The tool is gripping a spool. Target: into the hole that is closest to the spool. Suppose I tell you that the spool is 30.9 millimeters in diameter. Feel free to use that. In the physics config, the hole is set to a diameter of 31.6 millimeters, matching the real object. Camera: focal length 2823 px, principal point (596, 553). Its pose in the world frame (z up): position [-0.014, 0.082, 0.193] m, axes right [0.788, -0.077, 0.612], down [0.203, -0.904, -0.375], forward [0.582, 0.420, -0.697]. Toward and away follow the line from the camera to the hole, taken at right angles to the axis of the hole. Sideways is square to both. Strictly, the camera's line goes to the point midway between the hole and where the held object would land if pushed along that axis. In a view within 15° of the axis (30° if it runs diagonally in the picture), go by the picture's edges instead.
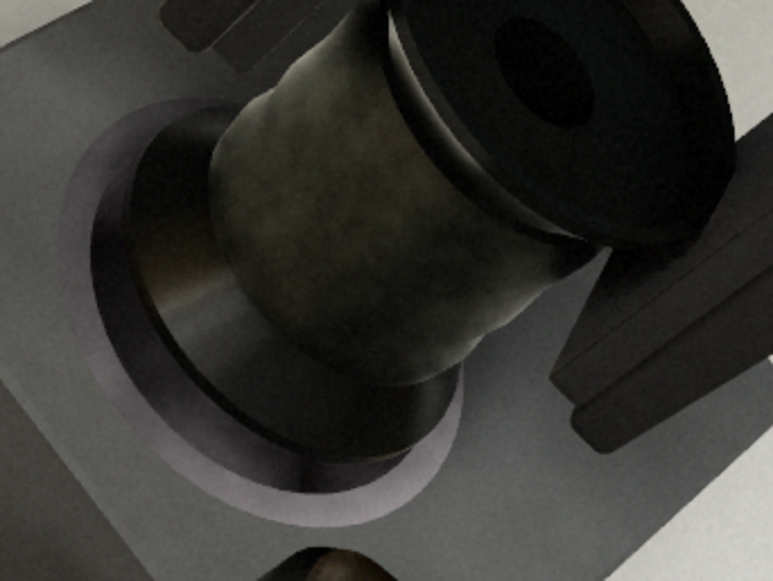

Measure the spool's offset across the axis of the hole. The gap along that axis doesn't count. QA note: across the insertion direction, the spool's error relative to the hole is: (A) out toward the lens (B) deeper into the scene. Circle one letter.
B

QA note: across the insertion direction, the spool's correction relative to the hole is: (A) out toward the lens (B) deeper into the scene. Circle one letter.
A

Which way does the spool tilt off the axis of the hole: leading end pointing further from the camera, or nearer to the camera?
Nearer

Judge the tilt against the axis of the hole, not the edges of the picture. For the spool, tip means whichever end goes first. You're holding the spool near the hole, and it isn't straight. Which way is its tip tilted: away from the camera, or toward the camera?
toward

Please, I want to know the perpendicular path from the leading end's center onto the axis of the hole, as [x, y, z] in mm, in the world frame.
[-0.4, -0.7, 0.0]

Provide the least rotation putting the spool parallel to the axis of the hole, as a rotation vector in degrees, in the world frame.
[4, -3, 0]

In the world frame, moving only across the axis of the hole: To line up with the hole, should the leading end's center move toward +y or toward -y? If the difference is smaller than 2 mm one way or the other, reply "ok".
ok

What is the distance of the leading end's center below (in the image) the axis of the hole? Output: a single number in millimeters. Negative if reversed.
-0.2

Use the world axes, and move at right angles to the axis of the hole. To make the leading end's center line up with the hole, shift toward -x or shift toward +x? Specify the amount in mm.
0.4 mm -x
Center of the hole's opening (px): (270, 308)
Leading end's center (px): (293, 285)
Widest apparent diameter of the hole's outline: 408 px
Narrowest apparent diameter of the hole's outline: 294 px
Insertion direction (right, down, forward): [-0.61, 0.38, 0.70]
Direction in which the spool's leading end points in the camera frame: [-0.64, 0.43, 0.64]
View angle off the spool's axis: 49°
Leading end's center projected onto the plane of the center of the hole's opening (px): (273, 301)
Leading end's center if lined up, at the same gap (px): (289, 292)
